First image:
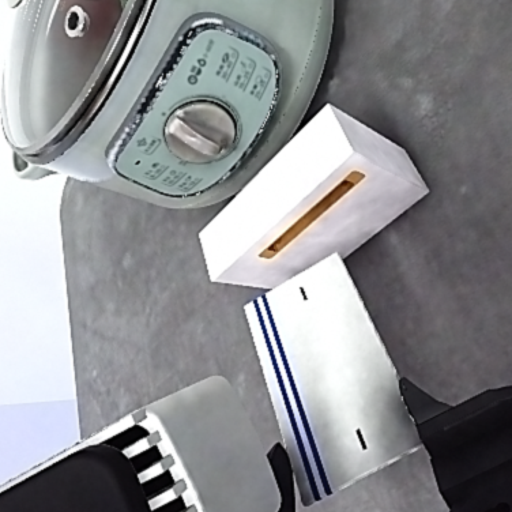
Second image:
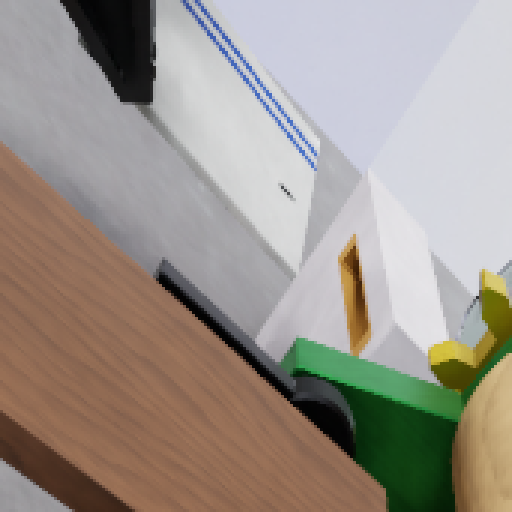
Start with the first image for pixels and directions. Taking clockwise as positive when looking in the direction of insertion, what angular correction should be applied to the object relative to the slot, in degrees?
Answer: -21°

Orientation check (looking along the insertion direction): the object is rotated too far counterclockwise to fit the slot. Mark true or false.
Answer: False

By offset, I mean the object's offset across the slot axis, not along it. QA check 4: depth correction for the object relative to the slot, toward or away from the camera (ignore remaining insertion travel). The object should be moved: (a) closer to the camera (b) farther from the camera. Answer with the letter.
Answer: a

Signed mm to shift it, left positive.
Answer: -20 mm

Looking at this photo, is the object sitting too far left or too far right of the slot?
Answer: It's sitting too far left.

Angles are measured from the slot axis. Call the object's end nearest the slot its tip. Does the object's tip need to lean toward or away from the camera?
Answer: It needs to lean toward the camera.
